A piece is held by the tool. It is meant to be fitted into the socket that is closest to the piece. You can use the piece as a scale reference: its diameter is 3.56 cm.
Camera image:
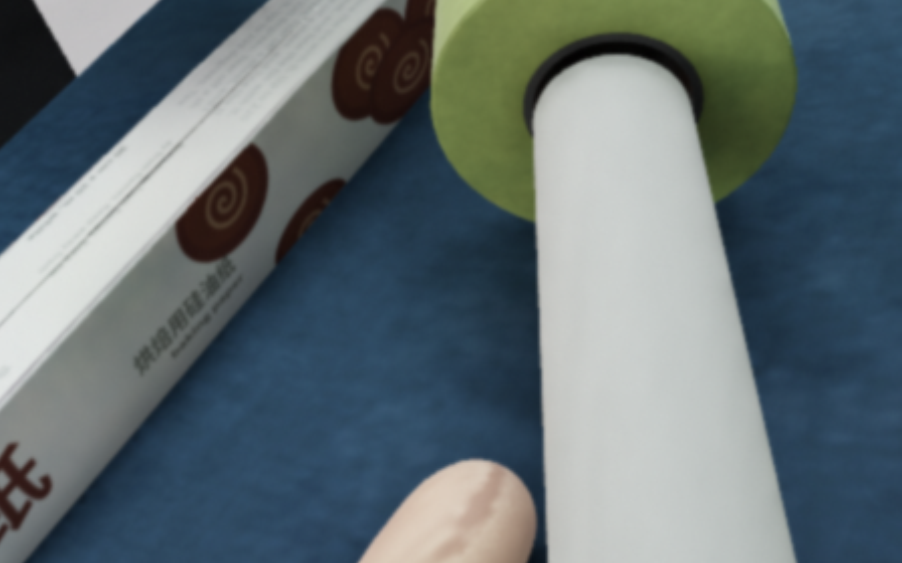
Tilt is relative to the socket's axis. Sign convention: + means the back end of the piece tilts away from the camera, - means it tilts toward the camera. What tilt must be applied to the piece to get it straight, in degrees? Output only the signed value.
+5.6
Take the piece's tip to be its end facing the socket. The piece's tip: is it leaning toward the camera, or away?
away
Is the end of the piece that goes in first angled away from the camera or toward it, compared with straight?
away
